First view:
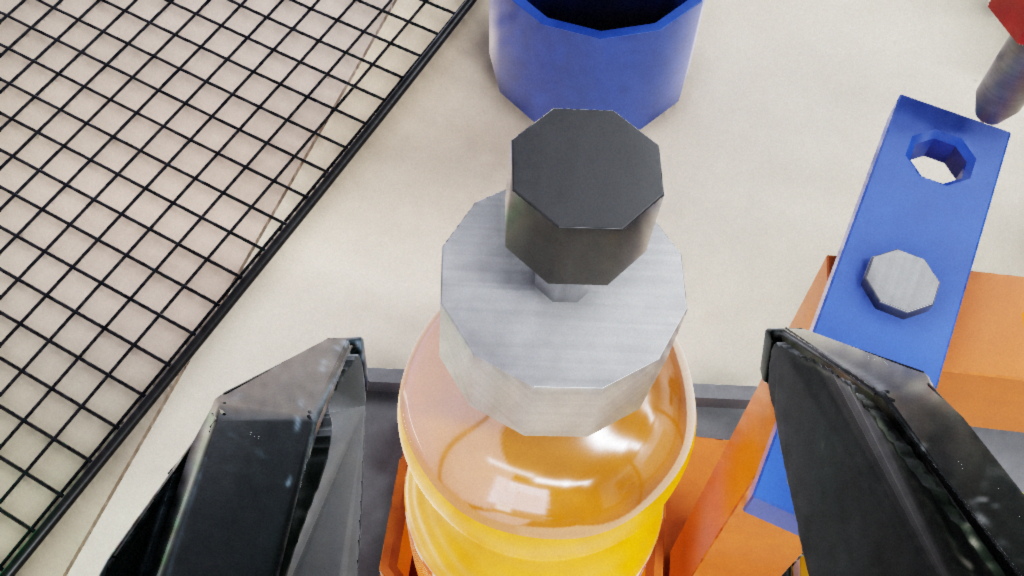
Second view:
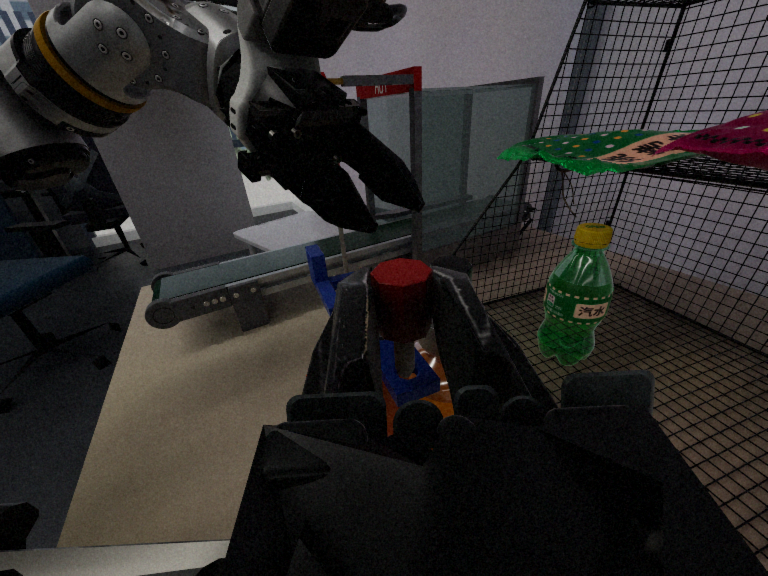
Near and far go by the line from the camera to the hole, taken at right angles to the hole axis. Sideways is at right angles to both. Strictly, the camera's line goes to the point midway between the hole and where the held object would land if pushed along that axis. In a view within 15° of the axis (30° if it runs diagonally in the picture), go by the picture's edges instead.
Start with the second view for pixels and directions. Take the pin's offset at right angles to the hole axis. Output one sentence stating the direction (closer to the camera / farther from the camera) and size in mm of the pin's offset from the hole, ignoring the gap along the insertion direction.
The pin is 7.5 mm closer to the camera.

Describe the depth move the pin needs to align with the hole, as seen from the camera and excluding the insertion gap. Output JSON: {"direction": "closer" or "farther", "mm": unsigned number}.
{"direction": "farther", "mm": 7.5}

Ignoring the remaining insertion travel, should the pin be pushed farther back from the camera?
Yes.

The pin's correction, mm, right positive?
0.8 mm

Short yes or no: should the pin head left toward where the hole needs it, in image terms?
No
